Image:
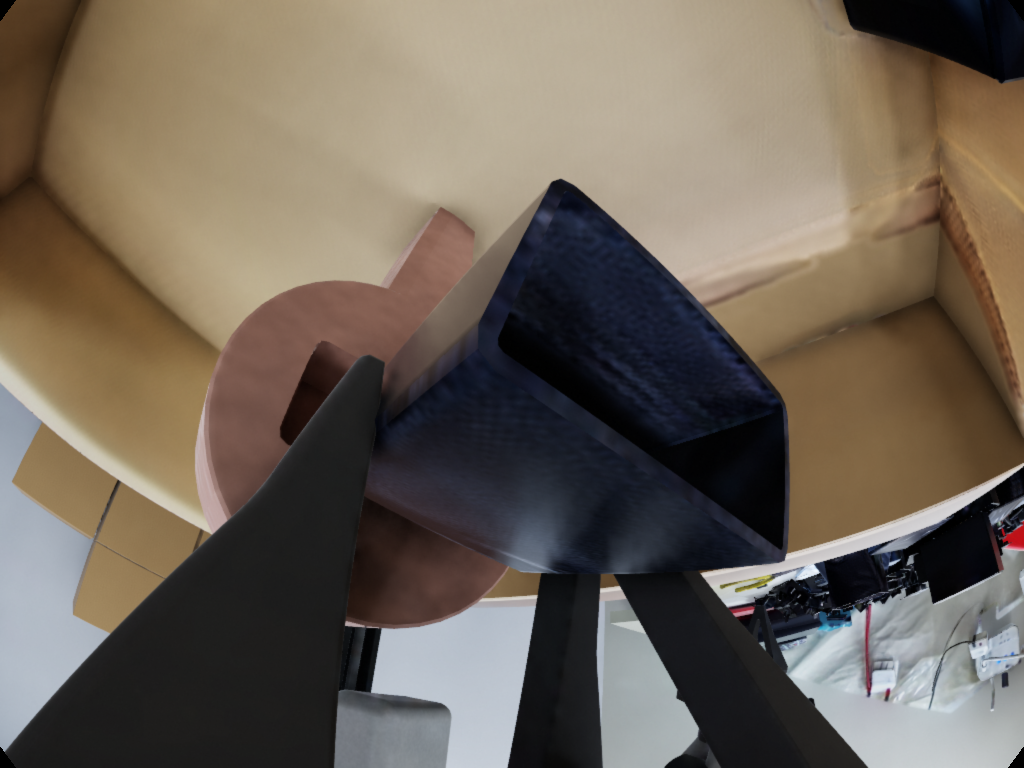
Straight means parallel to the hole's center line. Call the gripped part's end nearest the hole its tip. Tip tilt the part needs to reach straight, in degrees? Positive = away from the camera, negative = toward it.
-13.6°
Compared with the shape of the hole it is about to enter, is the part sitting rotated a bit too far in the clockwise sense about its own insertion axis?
Yes
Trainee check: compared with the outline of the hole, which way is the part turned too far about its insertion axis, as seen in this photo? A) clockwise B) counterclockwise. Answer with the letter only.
A
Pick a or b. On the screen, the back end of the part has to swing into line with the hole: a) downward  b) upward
b
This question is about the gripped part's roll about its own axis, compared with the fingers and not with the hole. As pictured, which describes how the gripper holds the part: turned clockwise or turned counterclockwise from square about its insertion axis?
It's held turned clockwise from square.
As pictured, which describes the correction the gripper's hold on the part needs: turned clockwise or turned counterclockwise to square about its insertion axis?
It needs to be turned counterclockwise.
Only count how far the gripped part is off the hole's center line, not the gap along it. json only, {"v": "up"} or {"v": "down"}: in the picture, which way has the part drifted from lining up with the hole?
{"v": "down"}
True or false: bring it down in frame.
False
